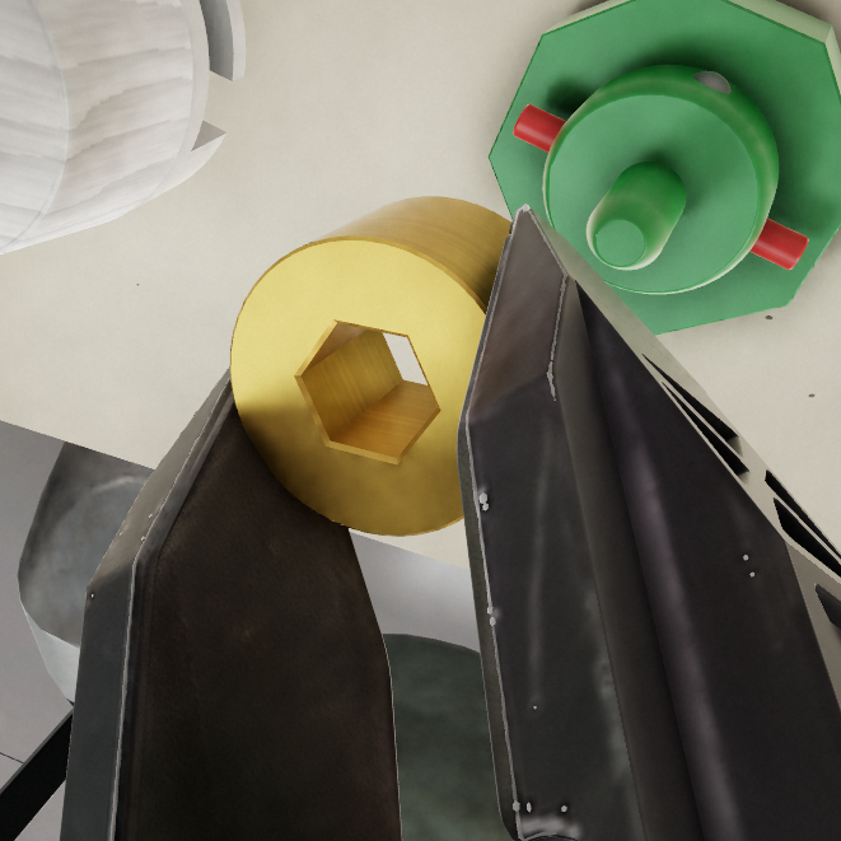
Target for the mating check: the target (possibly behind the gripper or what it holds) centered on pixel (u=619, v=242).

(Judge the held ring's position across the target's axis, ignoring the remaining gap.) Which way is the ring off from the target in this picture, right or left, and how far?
Left, 9.8 mm
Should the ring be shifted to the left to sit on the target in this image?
No
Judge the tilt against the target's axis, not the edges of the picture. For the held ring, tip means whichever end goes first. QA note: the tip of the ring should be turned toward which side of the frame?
Left
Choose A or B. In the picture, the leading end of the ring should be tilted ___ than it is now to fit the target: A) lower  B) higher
B
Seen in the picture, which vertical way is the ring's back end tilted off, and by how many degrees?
Up, 7°
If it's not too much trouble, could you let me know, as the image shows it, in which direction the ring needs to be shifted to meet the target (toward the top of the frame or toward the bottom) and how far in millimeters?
Toward the bottom of the frame, 1.3 mm
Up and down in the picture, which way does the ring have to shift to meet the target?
Down
